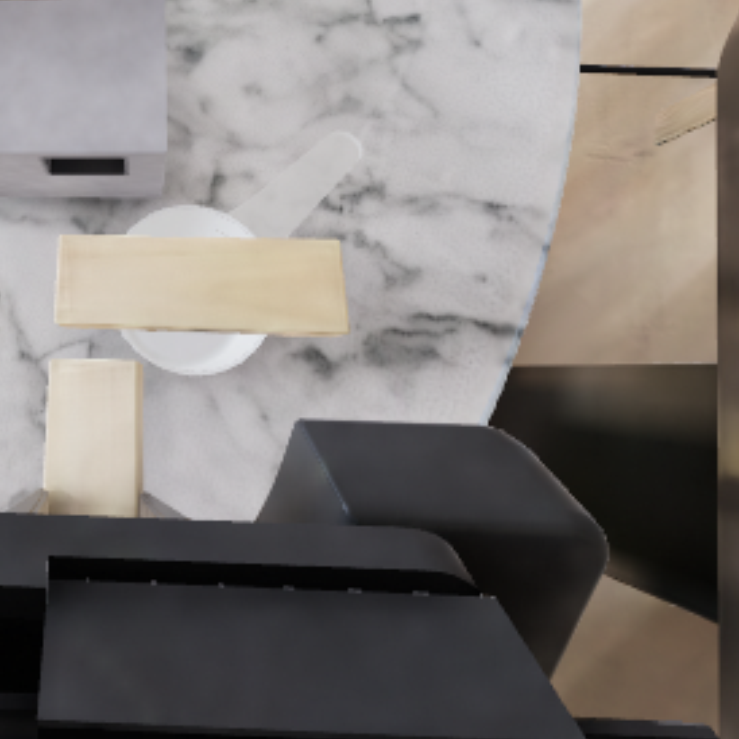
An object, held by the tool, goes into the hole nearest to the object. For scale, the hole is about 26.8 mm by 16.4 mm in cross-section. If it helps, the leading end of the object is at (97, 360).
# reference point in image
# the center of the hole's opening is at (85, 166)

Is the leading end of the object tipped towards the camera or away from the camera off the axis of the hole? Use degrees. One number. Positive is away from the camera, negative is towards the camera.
1.4
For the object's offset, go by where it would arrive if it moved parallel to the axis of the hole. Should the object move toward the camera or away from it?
away
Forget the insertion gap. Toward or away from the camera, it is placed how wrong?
Too much toward the camera
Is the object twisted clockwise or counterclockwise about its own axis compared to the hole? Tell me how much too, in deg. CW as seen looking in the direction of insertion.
Counterclockwise, 6.4°
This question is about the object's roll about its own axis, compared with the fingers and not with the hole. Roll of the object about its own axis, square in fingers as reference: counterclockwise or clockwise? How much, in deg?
Counterclockwise, 12.0°
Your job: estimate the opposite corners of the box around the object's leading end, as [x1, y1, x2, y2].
[48, 358, 143, 362]
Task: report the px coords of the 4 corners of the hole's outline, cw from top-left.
(42, 157), (123, 157), (125, 174), (50, 174)
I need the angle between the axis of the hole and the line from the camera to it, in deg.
69.7°
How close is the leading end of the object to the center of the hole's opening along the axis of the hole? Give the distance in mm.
63 mm
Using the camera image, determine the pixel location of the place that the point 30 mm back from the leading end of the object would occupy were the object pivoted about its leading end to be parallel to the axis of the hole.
(93, 480)
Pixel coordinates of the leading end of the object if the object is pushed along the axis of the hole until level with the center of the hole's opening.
(103, 152)
